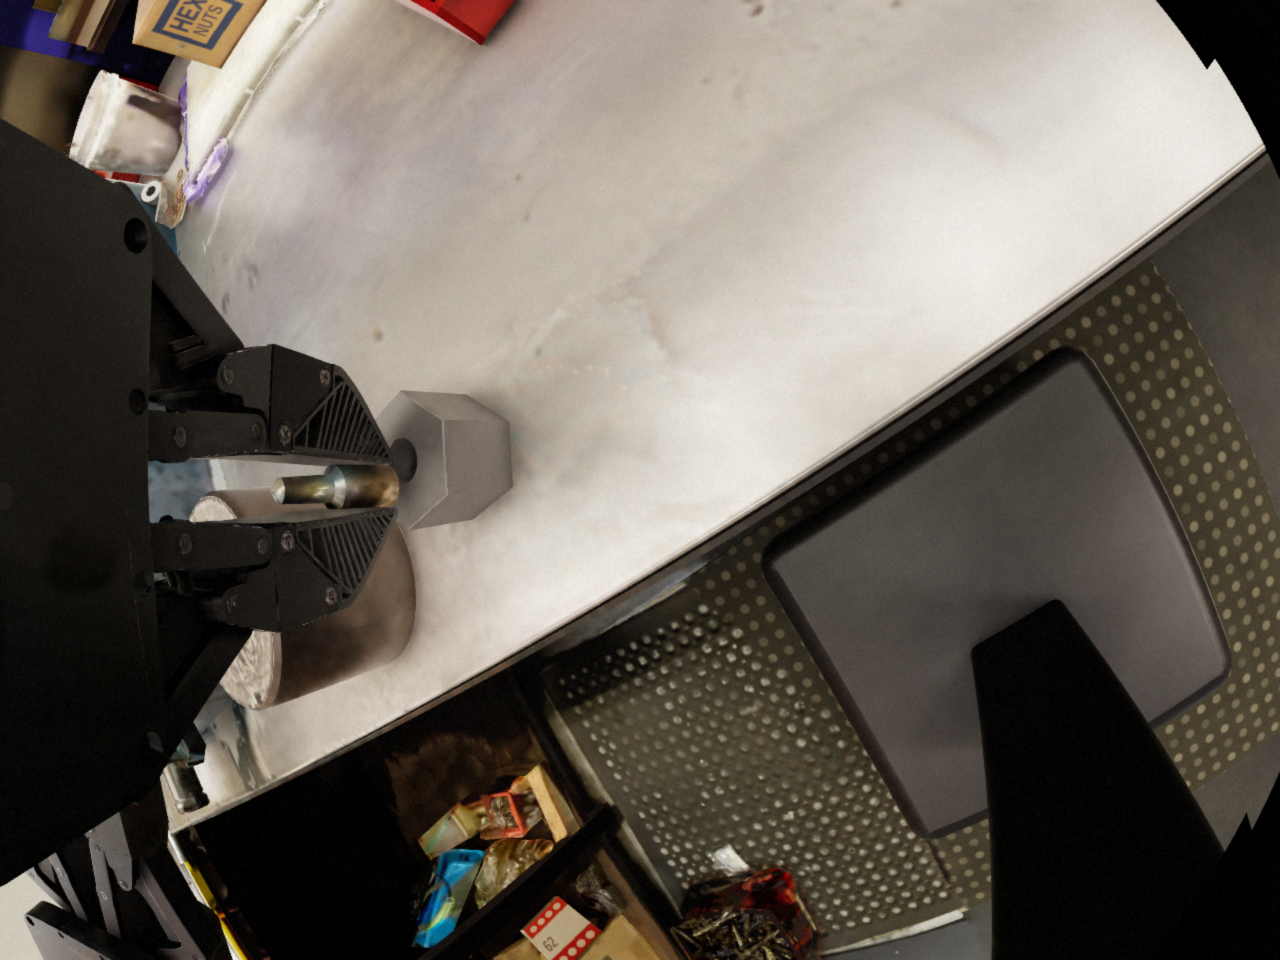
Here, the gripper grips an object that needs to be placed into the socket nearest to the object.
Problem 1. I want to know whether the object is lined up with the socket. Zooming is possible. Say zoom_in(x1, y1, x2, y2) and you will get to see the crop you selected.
zoom_in(190, 350, 450, 610)
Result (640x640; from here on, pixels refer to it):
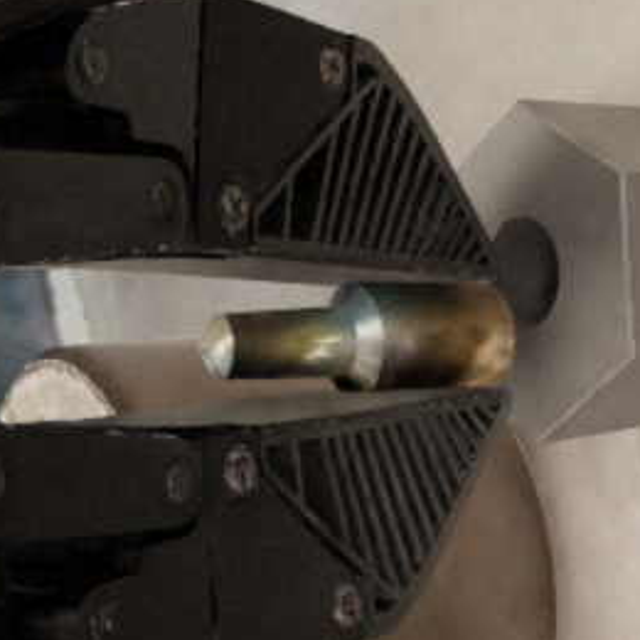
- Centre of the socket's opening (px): (522,272)
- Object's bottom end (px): (481,335)
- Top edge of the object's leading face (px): (479,280)
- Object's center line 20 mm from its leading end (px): (362,340)
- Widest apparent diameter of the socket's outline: 113 px
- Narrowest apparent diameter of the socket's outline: 72 px
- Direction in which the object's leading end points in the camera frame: [0.48, -0.03, 0.88]
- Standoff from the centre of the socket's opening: 0.61 cm
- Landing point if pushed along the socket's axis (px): (514,332)
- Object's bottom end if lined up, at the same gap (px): (489,274)

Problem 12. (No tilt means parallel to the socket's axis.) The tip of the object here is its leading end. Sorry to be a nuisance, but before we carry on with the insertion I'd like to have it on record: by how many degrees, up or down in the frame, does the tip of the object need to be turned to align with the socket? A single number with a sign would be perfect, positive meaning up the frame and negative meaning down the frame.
+2°

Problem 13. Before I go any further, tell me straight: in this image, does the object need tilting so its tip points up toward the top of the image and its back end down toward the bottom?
Yes

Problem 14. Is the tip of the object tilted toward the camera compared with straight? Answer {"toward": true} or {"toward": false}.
{"toward": true}

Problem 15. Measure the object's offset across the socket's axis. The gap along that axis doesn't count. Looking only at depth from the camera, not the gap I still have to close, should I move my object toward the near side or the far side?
Toward the near side.

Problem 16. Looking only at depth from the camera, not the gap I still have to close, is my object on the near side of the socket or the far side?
It's on the far side.
